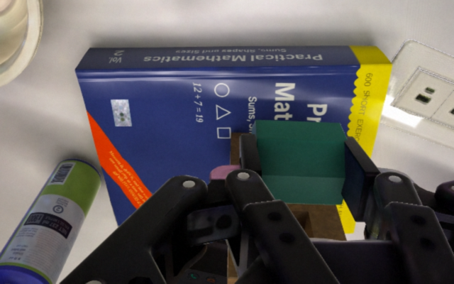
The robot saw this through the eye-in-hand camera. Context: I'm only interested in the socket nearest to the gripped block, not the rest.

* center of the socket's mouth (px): [278, 234]
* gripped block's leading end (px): [289, 192]
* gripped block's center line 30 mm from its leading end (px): [297, 144]
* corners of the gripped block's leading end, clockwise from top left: [249, 179], [324, 181], [332, 207], [250, 204]
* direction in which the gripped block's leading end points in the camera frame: [-0.04, 0.82, 0.57]
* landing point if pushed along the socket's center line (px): [279, 248]
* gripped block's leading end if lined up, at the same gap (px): [287, 180]
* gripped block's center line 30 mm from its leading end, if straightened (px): [297, 145]

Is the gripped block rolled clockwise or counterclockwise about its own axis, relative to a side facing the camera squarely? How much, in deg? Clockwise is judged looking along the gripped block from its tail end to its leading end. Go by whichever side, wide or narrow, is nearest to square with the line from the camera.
counterclockwise, 14.2°

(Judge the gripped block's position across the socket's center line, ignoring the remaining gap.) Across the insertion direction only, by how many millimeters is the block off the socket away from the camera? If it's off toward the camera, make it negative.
-9 mm
